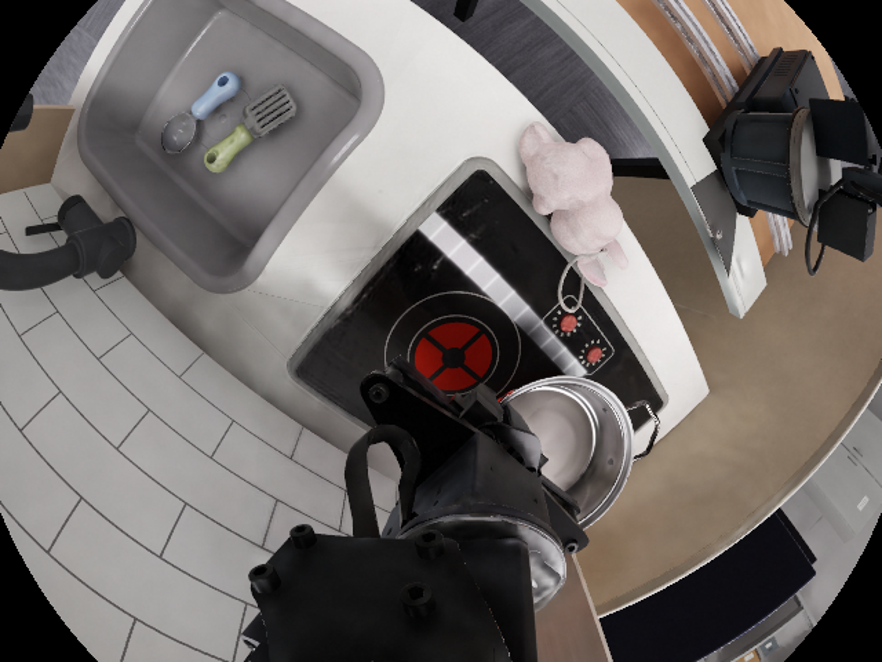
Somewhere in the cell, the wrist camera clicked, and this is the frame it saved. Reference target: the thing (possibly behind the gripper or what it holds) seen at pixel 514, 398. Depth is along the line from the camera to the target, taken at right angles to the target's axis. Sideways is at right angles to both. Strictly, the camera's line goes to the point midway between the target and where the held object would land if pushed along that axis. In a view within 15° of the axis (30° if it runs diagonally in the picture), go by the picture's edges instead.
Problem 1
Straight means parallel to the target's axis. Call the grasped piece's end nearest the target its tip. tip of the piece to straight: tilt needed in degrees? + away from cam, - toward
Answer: -22.4°
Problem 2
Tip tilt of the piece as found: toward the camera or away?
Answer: As found, the tip is tilted 22.4° away from the camera.
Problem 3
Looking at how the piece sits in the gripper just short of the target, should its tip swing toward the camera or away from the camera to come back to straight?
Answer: Its tip should swing 22.4° toward the camera.
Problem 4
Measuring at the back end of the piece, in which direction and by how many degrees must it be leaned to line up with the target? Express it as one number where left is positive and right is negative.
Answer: +8.6°
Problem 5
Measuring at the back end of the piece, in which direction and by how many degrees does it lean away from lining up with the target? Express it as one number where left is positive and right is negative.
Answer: -8.6°
